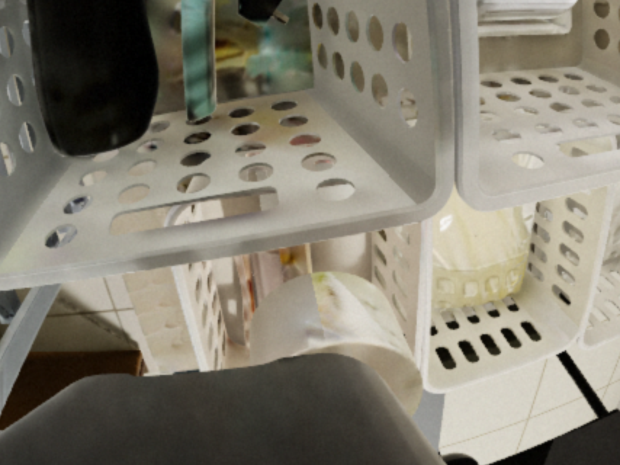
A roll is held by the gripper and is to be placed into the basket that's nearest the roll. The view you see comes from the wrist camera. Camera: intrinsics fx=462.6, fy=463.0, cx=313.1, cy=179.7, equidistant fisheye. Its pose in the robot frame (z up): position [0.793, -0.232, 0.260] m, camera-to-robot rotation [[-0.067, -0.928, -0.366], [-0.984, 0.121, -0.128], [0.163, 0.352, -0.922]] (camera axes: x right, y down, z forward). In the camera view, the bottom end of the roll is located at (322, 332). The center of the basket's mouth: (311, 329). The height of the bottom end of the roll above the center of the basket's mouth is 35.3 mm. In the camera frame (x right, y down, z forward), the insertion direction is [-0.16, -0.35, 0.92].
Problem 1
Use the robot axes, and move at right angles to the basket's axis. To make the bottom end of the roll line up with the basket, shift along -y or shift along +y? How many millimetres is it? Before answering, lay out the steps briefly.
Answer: Move right ≈ -4.2 mm, along [0.14, -0.99, 0.00]
Move to the far side ≈ 26.7 mm, along [-0.99, -0.14, 0.00]
y: -4.2 × -0.99 + 26.7 × -0.14 = 0.4 mm
Answer: +y, 0.4 mm
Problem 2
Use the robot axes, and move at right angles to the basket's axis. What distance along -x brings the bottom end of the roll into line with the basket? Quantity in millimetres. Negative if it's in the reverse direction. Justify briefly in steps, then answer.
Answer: Move right ≈ -4.2 mm, along [0.14, -0.99, 0.00]
Move to the far side ≈ 26.7 mm, along [-0.99, -0.14, 0.00]
x: -4.2 × 0.14 + 26.7 × -0.99 = -27.0 mm
Answer: 27.0
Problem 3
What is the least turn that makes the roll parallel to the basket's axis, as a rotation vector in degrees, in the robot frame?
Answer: [2, -1, 0]
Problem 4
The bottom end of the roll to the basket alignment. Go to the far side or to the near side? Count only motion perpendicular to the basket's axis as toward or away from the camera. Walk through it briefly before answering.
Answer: Leading end at (322, 332), basket at (311, 329)
Gap along the axis ≈ 35.3 mm
Pushed straight in, it lands at (309, 286)
Its miss has a component of 42.7 px to the near side
Scale that way ≈ 1.6 px/mm
Offset = 42.7 / 1.6 = 26.7 mm
Answer: far side
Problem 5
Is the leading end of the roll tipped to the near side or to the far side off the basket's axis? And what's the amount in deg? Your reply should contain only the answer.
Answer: far side, 1 degree
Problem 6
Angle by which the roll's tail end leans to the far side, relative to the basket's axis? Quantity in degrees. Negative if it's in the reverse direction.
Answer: -1
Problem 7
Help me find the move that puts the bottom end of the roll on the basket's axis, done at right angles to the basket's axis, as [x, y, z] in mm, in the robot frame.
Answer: [-27.0, 0.6, 0.0]
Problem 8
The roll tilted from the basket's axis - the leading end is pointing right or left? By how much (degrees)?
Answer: right, 2 degrees
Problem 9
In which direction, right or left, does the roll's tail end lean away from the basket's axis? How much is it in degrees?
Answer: left, 2 degrees
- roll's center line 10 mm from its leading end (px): (325, 348)
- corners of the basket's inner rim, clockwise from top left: (166, 206), (425, 173), (411, 404), (226, 435)
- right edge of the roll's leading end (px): (392, 314)
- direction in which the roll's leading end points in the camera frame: [-0.12, -0.35, 0.93]
